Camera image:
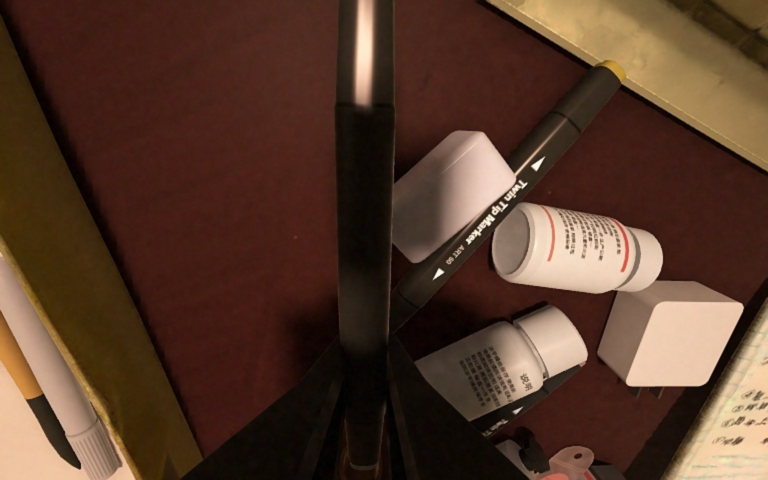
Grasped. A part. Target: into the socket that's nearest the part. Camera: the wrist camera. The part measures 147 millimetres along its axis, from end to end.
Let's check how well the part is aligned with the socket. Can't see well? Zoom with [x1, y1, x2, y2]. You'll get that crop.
[290, 300, 470, 480]
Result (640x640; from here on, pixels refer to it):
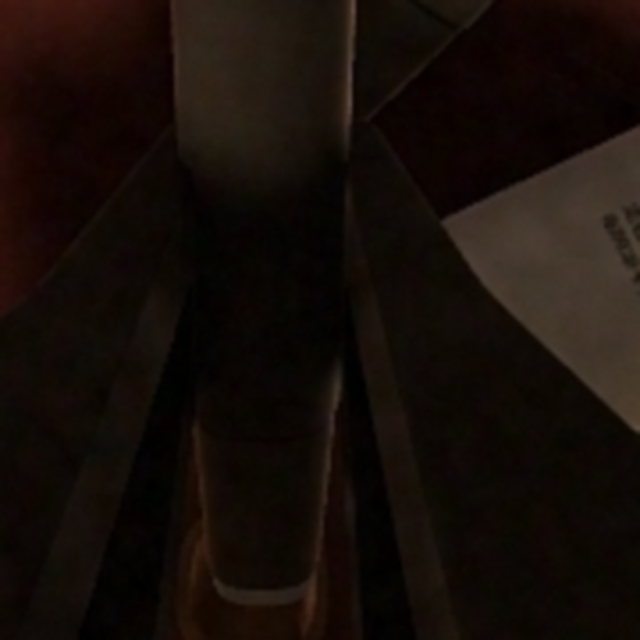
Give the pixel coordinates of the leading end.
(264, 556)
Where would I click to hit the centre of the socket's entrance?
(253, 581)
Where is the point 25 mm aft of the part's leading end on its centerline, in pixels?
(265, 379)
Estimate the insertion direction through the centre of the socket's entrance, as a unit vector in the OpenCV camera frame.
[-0.12, 0.94, 0.33]
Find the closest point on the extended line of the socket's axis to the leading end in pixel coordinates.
(262, 515)
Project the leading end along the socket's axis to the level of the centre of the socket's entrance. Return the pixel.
(254, 624)
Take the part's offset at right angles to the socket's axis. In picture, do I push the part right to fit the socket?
No
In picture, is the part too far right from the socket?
Yes
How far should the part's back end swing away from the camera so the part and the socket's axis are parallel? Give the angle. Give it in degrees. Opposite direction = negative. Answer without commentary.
+2
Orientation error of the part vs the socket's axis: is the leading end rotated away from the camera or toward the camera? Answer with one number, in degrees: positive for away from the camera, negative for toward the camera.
+2
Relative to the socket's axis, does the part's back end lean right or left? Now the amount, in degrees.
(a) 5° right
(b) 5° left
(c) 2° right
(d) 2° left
b
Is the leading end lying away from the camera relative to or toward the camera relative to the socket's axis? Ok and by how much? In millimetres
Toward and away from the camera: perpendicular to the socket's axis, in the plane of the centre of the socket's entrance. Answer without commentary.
5 mm toward
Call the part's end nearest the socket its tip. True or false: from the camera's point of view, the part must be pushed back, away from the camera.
True
